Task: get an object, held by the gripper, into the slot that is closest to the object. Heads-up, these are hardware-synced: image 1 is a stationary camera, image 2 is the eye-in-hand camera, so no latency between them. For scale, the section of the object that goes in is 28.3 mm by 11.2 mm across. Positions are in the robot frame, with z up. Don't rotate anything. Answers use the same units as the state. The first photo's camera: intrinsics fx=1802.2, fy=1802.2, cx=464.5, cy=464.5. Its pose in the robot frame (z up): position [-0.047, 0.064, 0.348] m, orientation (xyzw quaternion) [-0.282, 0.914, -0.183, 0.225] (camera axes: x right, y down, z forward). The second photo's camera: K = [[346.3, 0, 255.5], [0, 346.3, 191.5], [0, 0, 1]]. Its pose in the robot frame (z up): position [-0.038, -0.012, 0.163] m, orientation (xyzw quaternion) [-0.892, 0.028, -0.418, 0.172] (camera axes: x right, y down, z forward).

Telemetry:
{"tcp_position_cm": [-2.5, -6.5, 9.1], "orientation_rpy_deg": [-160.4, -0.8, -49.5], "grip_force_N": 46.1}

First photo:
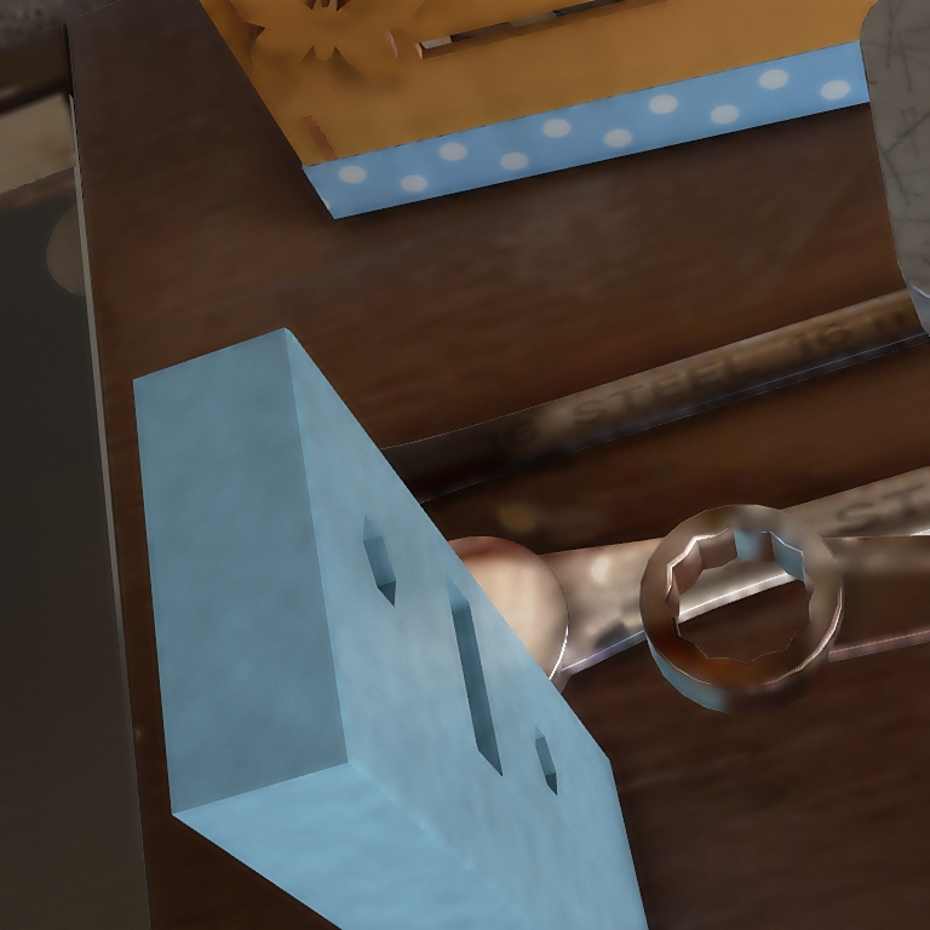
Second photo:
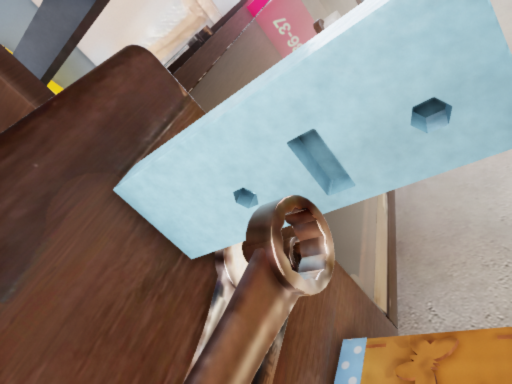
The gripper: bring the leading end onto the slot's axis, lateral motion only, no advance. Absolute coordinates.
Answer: [-2.6, -6.4, 9.2]
